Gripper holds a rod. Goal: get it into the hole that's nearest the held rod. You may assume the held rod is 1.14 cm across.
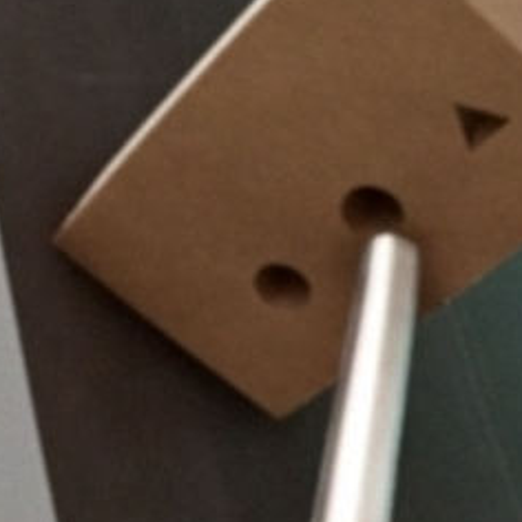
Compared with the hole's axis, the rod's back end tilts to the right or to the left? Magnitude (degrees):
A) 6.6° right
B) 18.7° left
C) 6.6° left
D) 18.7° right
A

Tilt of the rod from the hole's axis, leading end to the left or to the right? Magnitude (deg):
left, 6.6°

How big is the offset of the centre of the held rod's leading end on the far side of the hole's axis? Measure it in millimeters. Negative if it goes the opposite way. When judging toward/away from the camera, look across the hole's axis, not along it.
6.1

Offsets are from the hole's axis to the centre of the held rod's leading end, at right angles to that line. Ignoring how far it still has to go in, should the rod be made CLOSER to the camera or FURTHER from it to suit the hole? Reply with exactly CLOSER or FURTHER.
CLOSER
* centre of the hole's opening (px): (372,213)
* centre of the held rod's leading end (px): (391,258)
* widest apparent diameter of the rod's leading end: 58 px
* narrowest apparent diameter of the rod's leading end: 44 px
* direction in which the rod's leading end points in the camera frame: [0.06, -0.58, 0.81]
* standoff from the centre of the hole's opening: 3.5 mm
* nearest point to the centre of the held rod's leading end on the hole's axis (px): (368,223)
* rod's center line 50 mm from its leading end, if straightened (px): (326,447)
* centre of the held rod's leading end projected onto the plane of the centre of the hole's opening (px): (395,247)
